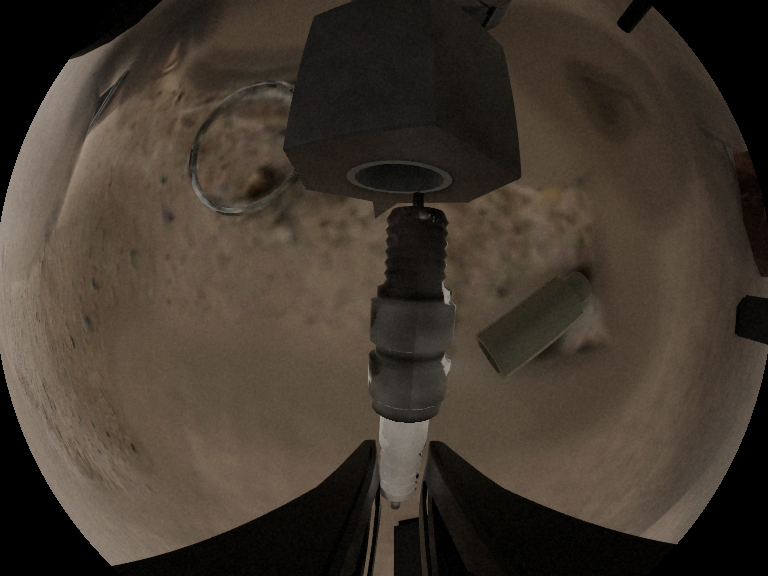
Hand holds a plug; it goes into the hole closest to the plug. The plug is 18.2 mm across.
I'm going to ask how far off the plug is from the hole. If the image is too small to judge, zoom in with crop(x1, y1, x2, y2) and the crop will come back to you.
crop(230, 0, 640, 410)
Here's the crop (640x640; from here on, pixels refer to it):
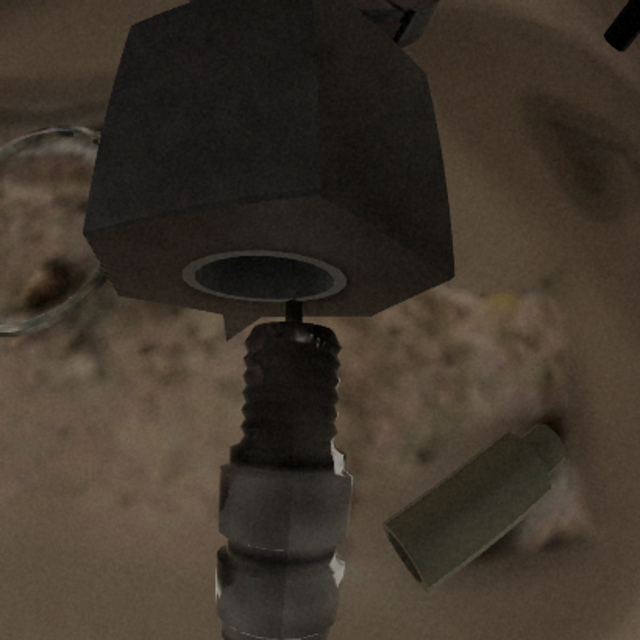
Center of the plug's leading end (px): (294, 298)
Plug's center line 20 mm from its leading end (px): (288, 442)
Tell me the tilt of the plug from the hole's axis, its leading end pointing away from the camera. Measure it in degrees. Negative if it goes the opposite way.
0
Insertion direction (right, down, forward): [0.05, -0.99, -0.09]
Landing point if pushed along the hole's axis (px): (295, 265)
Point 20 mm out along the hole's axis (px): (258, 405)
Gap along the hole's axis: 5.1 mm
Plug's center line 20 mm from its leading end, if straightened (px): (288, 442)
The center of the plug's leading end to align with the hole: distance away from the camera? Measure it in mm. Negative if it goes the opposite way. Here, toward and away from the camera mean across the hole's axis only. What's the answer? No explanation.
8.0
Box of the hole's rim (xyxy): [194, 255, 334, 299]
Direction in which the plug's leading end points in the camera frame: [0.05, -0.99, -0.10]
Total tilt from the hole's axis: 0°
